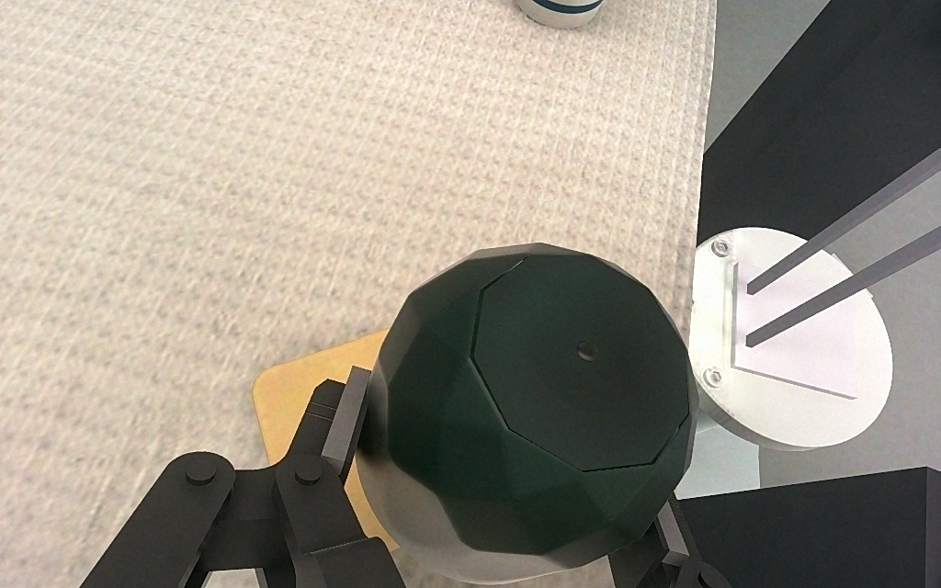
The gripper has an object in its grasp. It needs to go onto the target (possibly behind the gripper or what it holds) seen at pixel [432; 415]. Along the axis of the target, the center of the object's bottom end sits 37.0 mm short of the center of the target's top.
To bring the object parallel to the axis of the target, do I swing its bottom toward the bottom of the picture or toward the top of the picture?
up

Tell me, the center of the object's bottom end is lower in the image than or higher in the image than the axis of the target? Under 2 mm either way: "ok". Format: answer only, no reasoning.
lower

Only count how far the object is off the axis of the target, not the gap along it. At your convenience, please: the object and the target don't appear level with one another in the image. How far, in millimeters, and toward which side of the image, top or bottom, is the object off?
Toward the bottom, 13.6 mm

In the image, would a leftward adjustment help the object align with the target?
Yes

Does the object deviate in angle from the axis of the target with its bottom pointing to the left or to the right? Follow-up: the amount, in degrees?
7.5 degrees left

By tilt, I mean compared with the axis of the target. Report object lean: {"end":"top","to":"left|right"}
{"end":"top","to":"right"}
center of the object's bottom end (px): (486, 438)
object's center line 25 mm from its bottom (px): (514, 412)
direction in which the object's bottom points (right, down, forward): [-0.26, 0.47, 0.84]
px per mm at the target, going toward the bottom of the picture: 2.8
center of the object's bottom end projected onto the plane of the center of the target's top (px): (469, 455)
